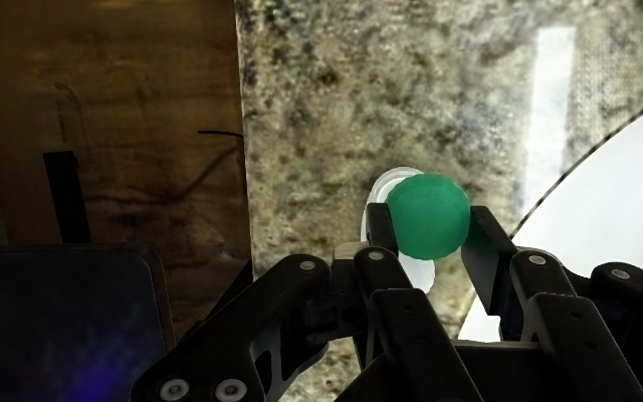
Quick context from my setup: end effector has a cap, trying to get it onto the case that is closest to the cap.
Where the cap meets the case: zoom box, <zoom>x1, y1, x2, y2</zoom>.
<zoom>330, 140, 500, 310</zoom>
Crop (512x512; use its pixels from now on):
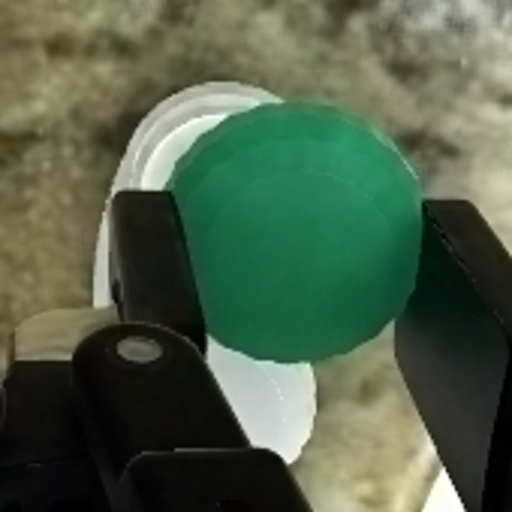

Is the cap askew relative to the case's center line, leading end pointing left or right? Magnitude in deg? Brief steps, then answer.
Leading end at (287, 224)
10 mm back along its center line: (296, 258)
If it were straight, that would be at (293, 249)
The difference has a component of 1.2 px right
At about 8.85 px/mm, that's 1.2 / 8.85 = 0.1 mm
Its tail end leans asin(0.1 / 10) = 1° that way, so its leading end points left
Answer: Left, 1 degree

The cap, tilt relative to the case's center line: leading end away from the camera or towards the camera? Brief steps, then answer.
If it were straight, the cap would be seen about 17° from end-on
It's seen about 24° from end-on
Its tail end leans 24 - 17 = 7° away from the camera, so its leading end points towards the camera
Answer: Towards

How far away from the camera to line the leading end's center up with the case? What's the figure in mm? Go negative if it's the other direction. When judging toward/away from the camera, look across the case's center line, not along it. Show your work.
Leading end at (287, 224), case at (223, 196)
Gap along the axis ≈ 29.5 mm
Pushed straight on, it lands at (272, 164)
Its miss has a component of 22.5 px towards the camera
Scale that way ≈ 6.77 px/mm
Offset = 22.5 / 6.77 = 3.3 mm
Answer: 3.3
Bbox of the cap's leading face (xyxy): [155, 99, 421, 341]
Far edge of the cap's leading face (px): (306, 339)
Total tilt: 7 degrees
